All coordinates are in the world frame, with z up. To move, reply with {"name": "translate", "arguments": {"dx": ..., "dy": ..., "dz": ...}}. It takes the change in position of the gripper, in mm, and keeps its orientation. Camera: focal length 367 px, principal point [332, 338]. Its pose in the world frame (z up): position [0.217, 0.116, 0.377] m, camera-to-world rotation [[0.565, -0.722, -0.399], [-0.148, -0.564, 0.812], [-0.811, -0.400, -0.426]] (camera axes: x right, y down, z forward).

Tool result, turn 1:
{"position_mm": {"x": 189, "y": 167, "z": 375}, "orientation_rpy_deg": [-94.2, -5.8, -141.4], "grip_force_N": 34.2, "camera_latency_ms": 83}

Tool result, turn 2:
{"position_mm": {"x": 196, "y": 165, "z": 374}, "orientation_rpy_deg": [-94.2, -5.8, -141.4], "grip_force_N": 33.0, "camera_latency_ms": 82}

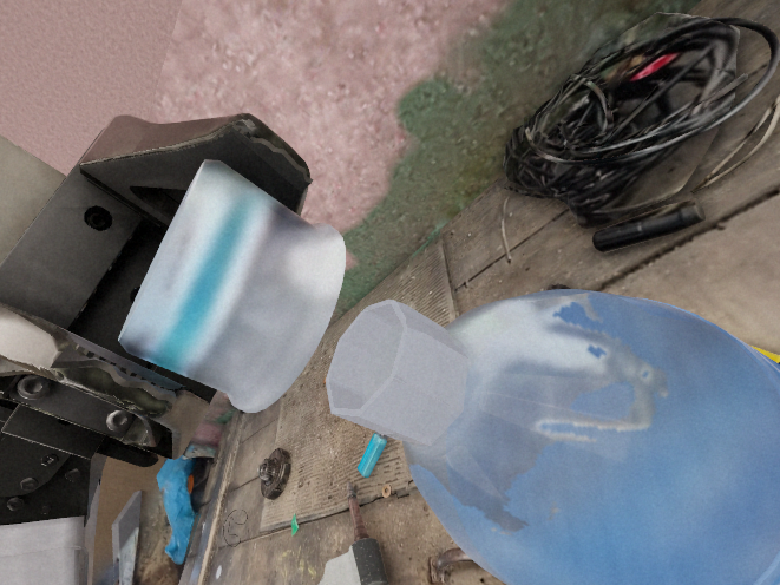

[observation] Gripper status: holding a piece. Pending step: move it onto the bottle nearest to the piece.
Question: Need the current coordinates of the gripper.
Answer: {"x": 196, "y": 165, "z": 374}
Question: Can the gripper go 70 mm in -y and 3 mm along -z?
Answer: {"name": "translate", "arguments": {"dx": 0, "dy": -70, "dz": -3}}
